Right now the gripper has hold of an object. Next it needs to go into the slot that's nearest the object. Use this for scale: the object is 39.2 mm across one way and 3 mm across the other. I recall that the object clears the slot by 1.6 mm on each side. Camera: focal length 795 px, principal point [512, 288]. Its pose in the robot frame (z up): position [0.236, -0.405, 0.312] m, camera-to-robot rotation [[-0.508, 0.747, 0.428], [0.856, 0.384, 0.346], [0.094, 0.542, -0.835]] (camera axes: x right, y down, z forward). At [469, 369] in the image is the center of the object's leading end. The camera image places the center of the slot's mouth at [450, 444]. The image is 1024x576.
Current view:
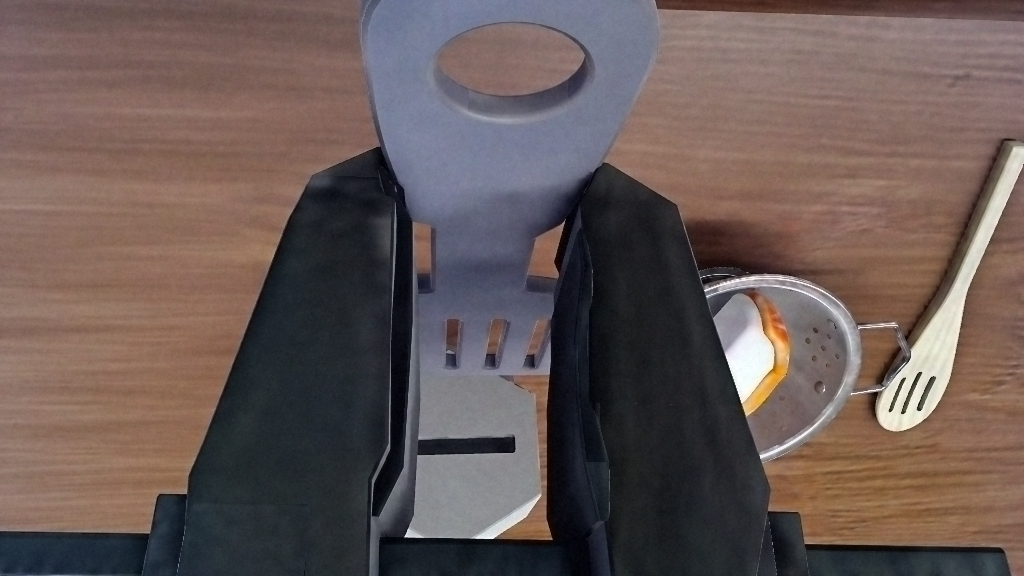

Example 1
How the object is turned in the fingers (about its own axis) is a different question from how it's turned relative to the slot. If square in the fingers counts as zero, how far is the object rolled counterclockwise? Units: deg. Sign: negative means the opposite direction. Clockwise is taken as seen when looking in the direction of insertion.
1.5
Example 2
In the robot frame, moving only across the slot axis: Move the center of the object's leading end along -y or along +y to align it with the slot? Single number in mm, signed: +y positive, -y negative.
-3.8
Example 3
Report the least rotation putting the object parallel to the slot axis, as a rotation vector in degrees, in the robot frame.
[1, -2, -1]
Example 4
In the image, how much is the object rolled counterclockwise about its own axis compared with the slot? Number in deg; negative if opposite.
-1.6
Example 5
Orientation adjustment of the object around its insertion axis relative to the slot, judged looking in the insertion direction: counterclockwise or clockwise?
counterclockwise
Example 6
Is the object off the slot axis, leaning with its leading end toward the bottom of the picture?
No
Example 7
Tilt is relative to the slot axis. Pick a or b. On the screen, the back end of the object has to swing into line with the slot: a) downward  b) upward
b
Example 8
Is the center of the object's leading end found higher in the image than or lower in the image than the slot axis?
Lower
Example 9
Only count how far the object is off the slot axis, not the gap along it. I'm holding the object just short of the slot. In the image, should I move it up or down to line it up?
up
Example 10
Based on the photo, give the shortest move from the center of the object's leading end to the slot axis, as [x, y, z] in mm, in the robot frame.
[-6.7, -3.8, -12.1]
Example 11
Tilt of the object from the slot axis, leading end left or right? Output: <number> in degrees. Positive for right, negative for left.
0.7
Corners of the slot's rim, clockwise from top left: [384, 436], [514, 433], [515, 452], [383, 456]
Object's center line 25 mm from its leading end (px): [475, 322]
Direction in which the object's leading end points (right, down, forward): [-0.08, 0.39, 0.92]
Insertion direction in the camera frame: [-0.10, 0.42, 0.90]
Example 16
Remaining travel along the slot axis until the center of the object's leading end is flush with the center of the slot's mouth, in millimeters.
Hard to tell from nearly end-on: probably 102 to 129 mm. A side view would help.
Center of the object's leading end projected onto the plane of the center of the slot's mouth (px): [451, 489]
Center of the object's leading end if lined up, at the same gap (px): [465, 298]
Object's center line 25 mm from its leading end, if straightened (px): [476, 317]
